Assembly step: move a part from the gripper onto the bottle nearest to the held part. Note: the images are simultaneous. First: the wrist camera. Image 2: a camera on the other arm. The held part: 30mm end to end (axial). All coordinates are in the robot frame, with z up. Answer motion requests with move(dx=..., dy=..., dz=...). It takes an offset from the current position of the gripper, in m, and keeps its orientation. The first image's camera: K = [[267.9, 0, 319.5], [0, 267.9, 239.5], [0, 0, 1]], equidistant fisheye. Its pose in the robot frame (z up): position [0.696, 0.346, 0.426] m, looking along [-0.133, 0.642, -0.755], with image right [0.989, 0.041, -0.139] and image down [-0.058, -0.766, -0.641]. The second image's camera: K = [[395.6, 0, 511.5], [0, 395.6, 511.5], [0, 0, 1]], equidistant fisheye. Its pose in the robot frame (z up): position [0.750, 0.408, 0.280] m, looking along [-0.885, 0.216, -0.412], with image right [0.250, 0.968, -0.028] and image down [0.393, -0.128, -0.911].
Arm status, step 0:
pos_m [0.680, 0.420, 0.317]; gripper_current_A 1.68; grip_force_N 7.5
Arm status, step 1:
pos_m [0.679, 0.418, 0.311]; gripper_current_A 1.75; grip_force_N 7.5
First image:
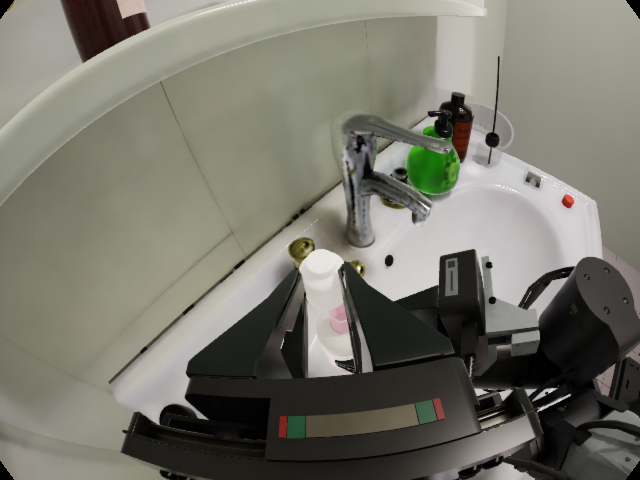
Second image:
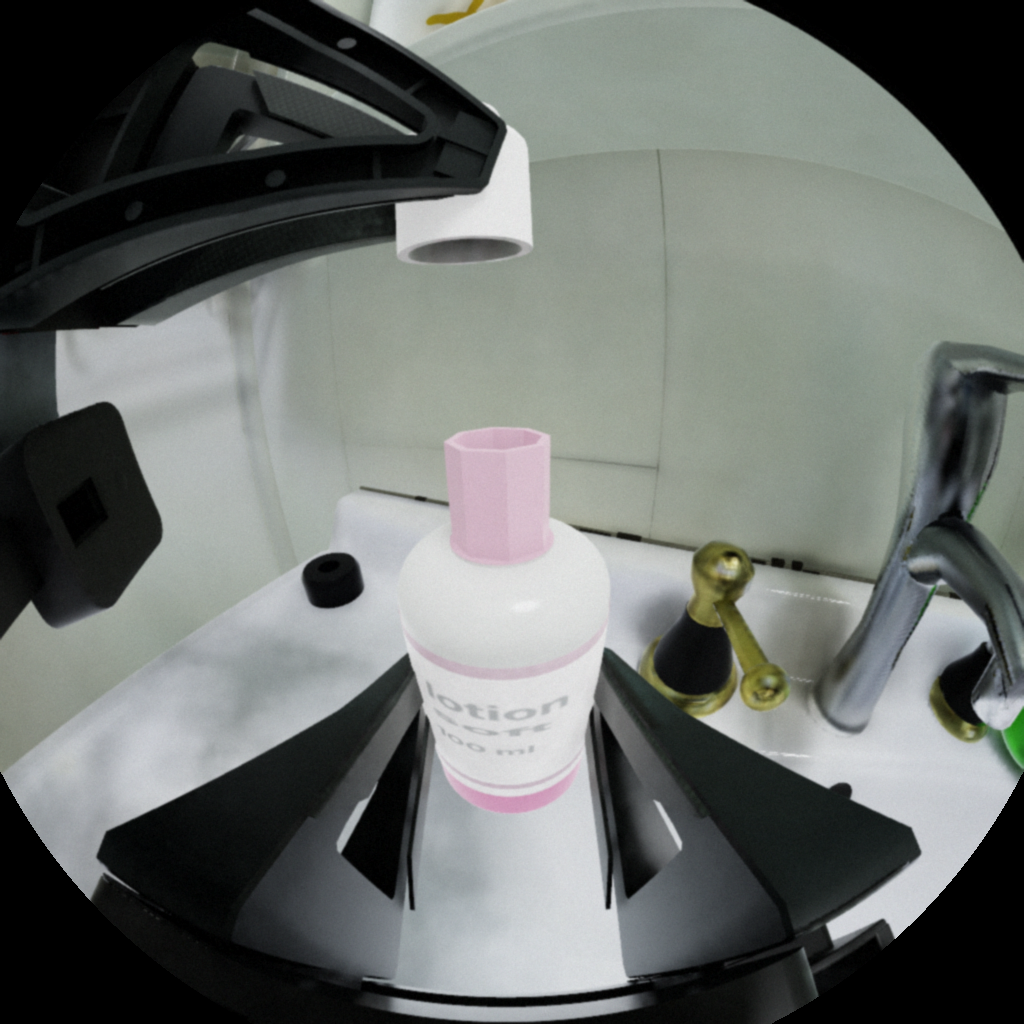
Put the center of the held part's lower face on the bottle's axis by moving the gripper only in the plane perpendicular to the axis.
move(dx=0.006, dy=0.003, dz=0.000)
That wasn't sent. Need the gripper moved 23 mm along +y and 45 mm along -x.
move(dx=-0.045, dy=0.023, dz=0.000)
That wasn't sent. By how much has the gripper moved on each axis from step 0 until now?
[-0.001, -0.002, -0.006]
